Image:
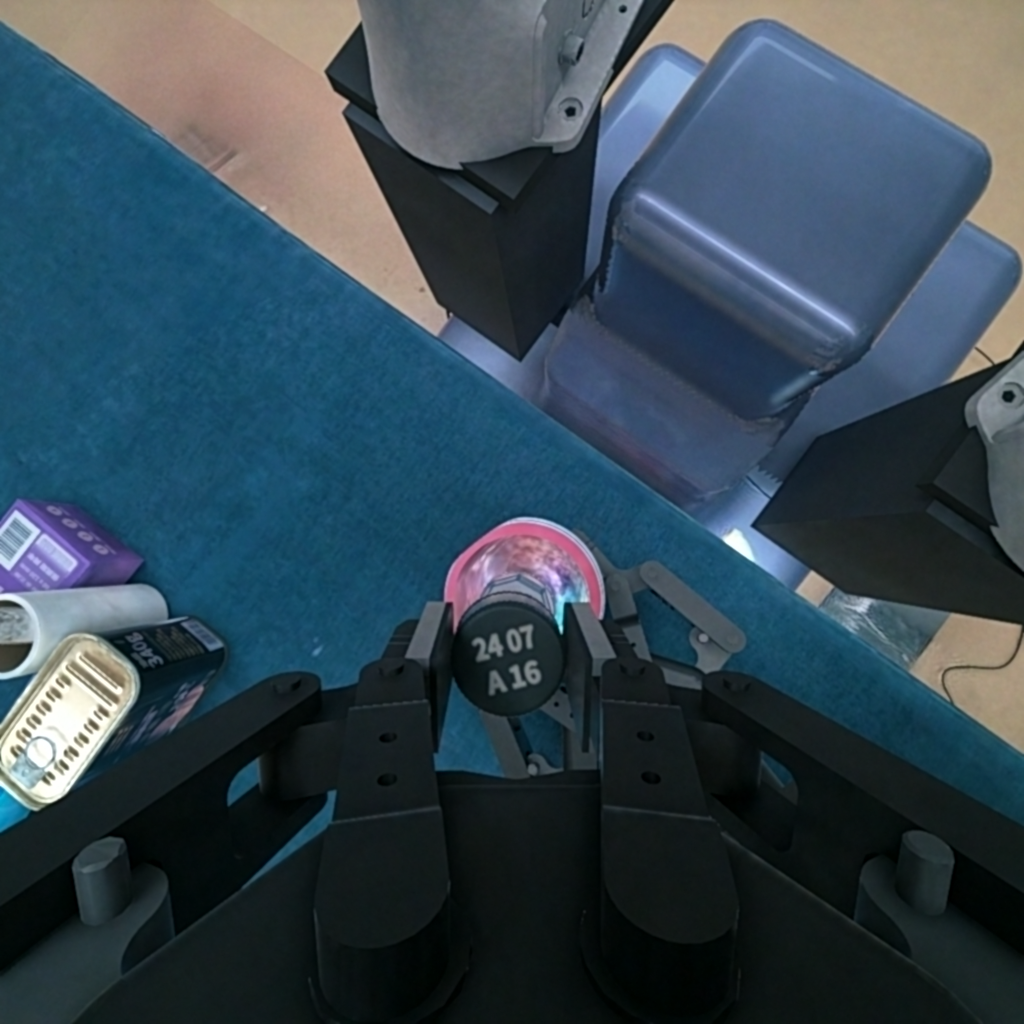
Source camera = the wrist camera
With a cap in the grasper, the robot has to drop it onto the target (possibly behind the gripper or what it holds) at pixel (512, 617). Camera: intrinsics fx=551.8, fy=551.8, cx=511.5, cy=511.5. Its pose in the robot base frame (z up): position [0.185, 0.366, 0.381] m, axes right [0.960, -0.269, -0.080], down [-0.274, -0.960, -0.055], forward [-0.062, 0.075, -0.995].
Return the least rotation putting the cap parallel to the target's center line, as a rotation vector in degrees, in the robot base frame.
[-4, -5, 0]
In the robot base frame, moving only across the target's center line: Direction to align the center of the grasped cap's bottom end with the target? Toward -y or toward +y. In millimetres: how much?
+y, 5 mm
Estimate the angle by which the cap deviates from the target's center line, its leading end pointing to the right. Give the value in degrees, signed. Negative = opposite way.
-6
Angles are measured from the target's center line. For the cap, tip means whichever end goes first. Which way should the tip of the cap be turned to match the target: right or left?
Right
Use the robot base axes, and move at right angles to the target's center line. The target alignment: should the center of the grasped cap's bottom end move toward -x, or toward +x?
+x
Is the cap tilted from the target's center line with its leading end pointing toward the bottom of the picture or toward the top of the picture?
Up
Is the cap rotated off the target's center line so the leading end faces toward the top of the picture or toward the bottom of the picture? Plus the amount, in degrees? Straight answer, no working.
Up, 3 degrees
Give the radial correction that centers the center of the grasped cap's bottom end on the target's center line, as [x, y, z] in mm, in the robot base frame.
[1.5, 5.3, 0.0]
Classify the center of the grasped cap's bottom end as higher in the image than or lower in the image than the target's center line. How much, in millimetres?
Lower, 6 mm
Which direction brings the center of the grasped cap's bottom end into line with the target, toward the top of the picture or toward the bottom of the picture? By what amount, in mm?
Up, 6 mm
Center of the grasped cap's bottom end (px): (507, 643)
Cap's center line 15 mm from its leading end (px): (508, 656)
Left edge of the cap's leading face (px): (453, 644)
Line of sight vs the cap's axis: 13 degrees
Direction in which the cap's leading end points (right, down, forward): [-0.02, 0.01, 1.00]
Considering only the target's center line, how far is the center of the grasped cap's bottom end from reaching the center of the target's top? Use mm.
Unclear when looking along the axis: about 11 to 30 mm. A side view would settle it.
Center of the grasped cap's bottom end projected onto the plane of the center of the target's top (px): (512, 634)
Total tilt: 6 degrees
